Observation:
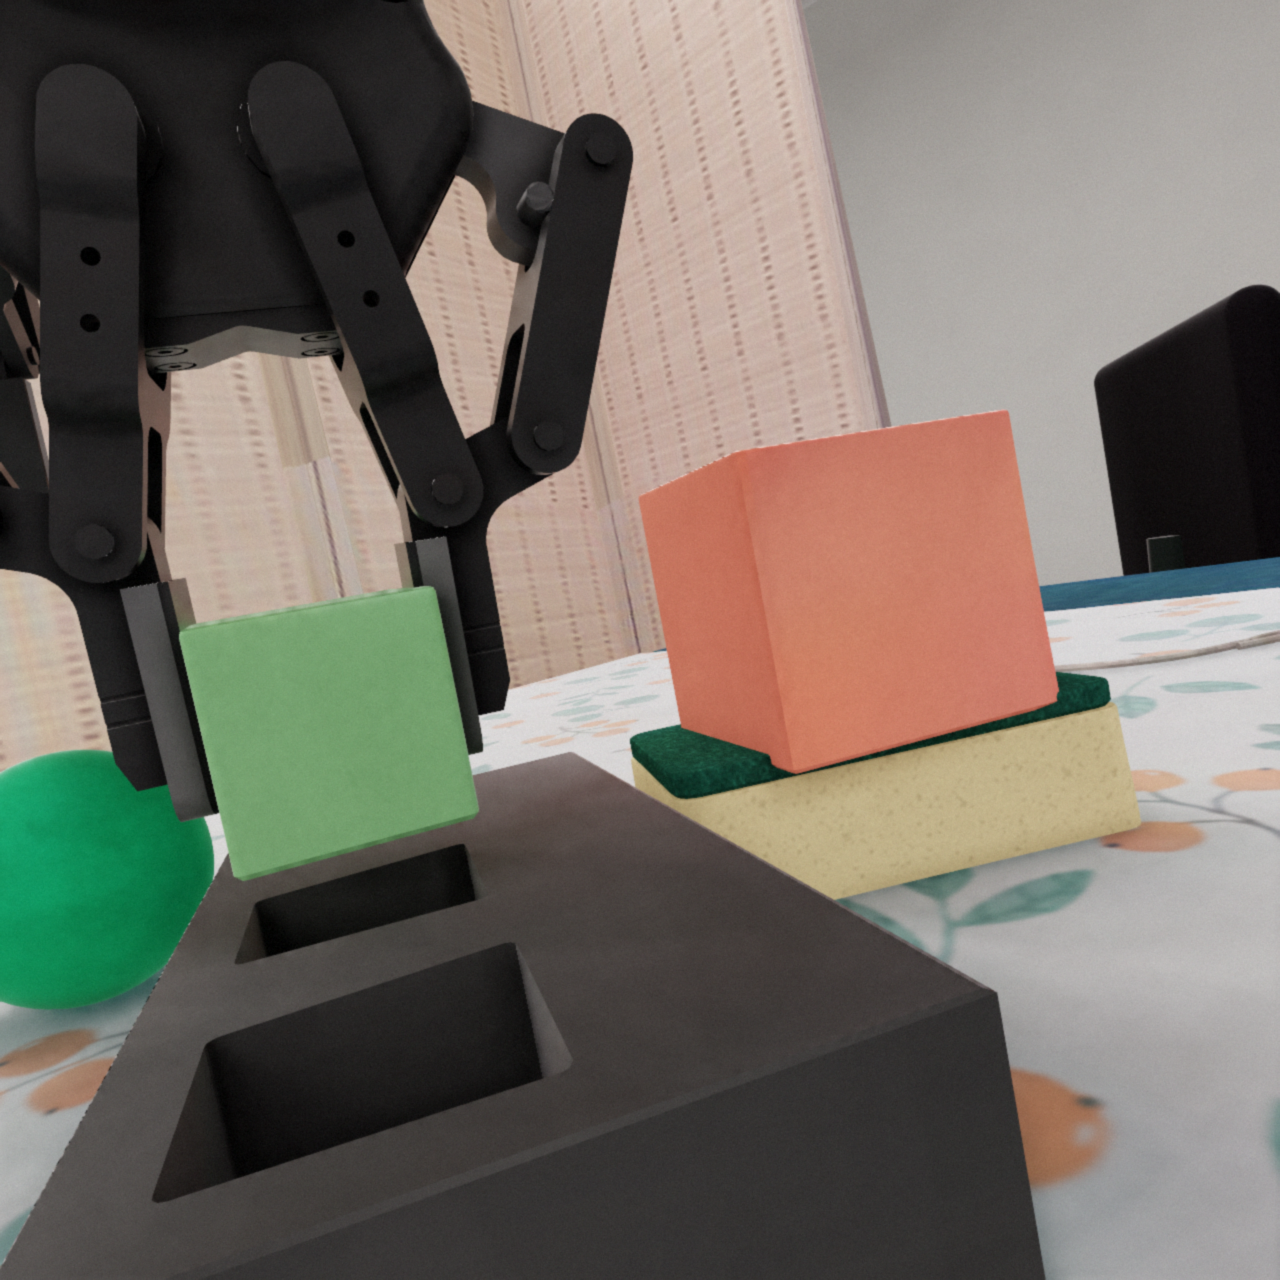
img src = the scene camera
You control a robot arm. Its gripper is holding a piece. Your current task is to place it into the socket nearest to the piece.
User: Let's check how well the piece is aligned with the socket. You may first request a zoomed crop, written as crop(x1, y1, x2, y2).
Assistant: crop(50, 480, 690, 1120)
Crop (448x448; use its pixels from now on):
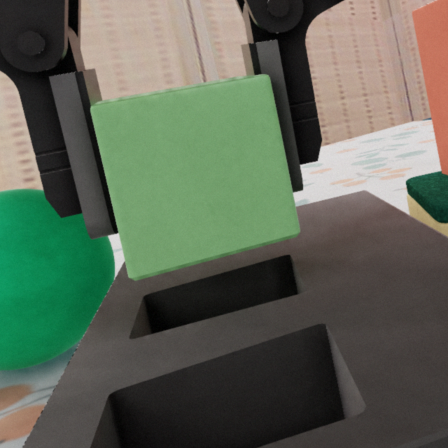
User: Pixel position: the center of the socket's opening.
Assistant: [220, 291]
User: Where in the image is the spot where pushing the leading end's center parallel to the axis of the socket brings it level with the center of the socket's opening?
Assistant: [221, 289]
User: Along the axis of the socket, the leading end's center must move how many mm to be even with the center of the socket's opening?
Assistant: 12.4 mm
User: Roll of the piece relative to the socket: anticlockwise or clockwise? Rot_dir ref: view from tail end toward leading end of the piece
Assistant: Anticlockwise
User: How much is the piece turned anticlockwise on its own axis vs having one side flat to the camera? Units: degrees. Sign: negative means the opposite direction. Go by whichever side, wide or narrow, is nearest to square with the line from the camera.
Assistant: +4
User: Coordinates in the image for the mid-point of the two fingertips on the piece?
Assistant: [195, 182]
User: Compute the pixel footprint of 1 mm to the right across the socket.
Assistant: 4.3
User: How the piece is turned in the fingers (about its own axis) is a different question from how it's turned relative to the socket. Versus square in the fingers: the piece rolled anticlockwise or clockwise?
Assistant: Anticlockwise
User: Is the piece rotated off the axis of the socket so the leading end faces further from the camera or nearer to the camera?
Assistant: Further
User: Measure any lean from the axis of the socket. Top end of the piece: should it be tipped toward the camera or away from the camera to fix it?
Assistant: away
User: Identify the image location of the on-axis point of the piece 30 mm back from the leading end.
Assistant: [185, 121]
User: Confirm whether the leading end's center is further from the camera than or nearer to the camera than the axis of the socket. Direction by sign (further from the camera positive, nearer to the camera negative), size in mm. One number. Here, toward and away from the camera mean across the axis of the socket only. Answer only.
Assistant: +1.8
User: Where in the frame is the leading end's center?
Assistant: [210, 240]
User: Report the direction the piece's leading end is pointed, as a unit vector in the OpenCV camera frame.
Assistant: [0.17, 0.98, 0.11]
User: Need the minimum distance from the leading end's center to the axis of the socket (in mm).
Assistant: 1.8 mm
